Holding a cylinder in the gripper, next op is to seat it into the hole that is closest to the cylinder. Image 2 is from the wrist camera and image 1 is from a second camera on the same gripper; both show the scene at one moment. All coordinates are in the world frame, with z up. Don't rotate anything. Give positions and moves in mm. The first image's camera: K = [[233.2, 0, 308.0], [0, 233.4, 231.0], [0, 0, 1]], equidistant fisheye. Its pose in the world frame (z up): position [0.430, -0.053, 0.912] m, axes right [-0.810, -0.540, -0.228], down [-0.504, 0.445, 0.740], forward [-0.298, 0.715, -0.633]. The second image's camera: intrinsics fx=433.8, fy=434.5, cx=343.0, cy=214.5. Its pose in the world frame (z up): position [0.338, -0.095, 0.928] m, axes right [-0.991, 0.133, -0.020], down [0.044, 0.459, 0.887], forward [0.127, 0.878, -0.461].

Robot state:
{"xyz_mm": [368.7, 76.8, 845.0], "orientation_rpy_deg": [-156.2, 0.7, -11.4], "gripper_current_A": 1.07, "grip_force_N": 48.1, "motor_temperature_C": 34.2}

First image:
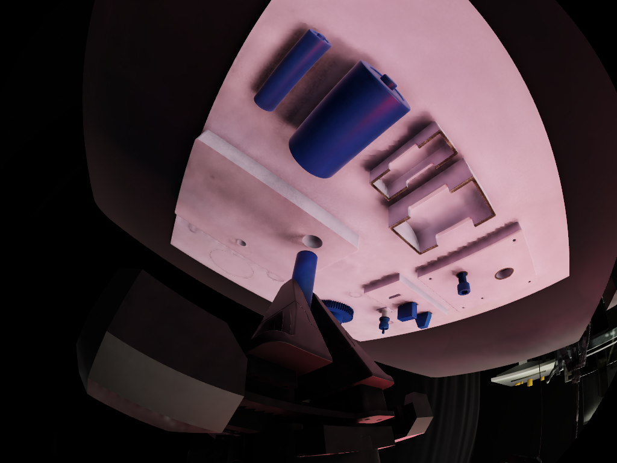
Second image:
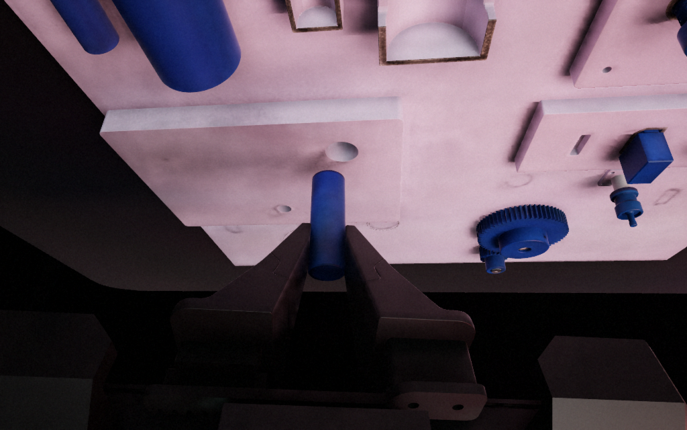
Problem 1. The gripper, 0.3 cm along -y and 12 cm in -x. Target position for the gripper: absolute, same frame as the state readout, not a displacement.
[248.7, 73.8, 845.0]
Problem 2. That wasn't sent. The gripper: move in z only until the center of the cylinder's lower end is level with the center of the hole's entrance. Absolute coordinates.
[368.7, 76.8, 823.2]
